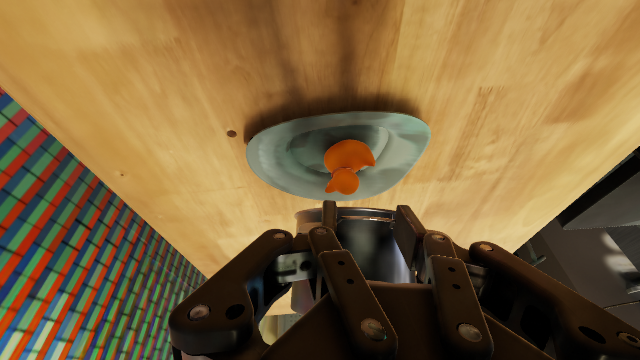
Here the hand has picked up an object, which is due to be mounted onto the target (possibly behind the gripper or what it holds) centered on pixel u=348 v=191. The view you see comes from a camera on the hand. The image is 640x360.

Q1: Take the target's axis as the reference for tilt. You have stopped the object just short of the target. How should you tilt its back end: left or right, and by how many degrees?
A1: Right, 11°

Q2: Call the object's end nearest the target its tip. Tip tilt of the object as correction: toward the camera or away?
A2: As correction, the tip should be tilted 20° away from the camera.

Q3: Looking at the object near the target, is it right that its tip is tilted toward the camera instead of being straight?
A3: Yes

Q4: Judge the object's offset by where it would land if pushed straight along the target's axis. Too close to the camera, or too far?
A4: Too close.
